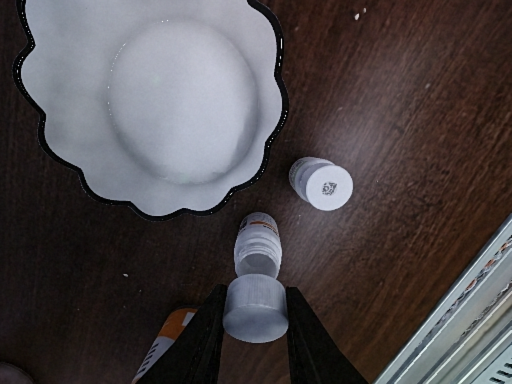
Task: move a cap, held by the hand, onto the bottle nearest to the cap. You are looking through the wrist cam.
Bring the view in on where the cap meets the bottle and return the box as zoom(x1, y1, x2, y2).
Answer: zoom(180, 230, 310, 360)
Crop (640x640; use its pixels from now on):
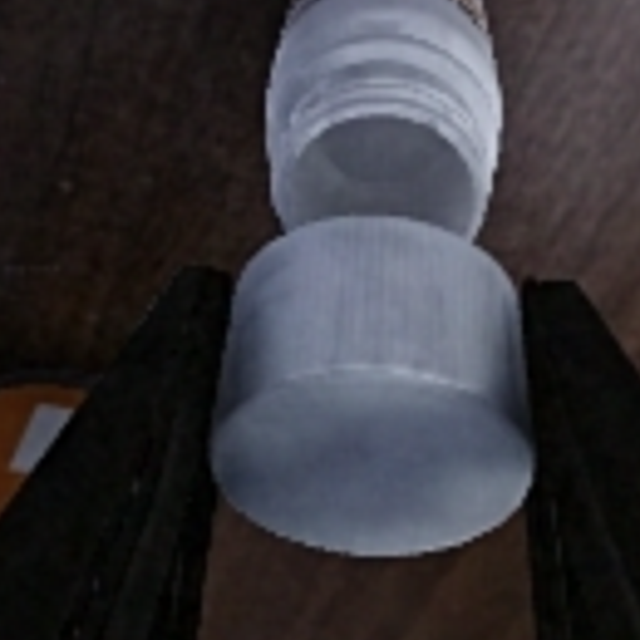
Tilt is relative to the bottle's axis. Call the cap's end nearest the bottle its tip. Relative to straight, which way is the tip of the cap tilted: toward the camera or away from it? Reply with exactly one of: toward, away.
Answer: toward
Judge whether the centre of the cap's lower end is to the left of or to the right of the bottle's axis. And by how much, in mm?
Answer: 0.1 mm left
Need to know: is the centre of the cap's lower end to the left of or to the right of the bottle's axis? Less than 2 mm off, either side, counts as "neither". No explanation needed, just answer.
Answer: neither
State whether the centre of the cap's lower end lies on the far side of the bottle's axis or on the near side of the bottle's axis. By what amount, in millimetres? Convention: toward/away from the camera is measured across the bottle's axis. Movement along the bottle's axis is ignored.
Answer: 3.0 mm to the far side
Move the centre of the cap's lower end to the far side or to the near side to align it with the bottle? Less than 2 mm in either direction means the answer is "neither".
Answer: near side
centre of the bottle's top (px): (380, 199)
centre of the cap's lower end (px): (375, 312)
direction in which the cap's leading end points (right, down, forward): [0.03, -0.44, 0.90]
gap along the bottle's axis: 13.8 mm
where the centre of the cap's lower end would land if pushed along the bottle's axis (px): (378, 220)
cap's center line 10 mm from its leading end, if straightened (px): (373, 398)
